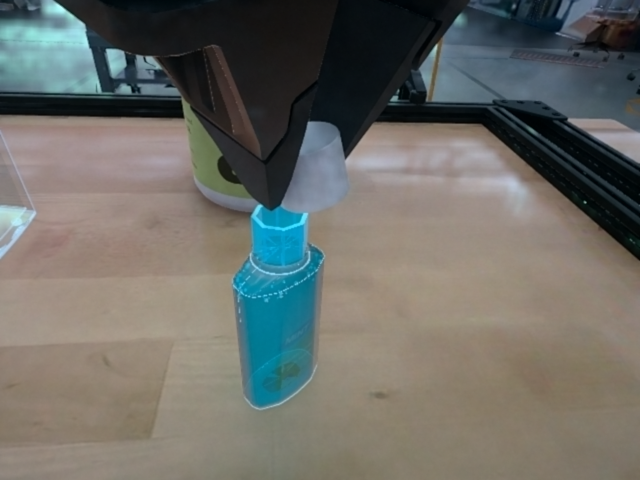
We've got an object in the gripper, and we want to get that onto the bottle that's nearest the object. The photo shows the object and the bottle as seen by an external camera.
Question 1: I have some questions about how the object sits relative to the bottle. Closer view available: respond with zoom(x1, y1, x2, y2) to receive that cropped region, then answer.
zoom(190, 50, 410, 270)
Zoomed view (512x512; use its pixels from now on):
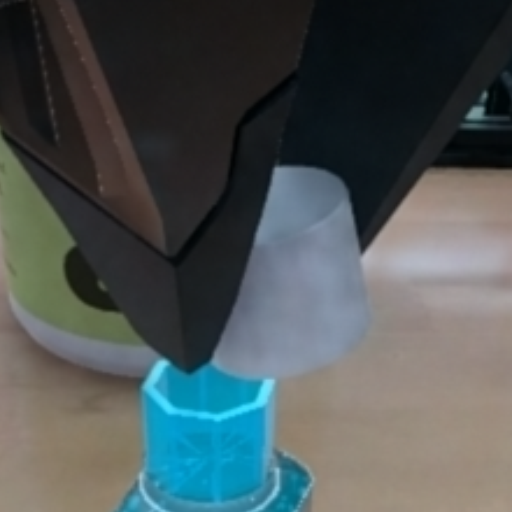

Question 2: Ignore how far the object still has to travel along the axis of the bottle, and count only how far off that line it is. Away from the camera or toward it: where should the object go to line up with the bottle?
Toward it

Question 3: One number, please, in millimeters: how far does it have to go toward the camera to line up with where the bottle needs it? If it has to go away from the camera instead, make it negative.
+2 mm

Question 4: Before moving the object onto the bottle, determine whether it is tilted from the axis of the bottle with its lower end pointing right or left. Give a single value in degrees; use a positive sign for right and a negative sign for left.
14

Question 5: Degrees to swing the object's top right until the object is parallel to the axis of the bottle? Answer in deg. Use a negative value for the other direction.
14

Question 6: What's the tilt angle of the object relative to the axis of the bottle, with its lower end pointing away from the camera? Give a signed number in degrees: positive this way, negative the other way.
2
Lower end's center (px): (287, 329)
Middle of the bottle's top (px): (209, 382)
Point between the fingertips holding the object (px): (267, 303)
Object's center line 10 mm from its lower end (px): (271, 263)
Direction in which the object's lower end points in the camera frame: [0.19, 0.77, 0.62]
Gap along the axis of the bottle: 0.7 cm
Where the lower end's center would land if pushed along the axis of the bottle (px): (285, 375)
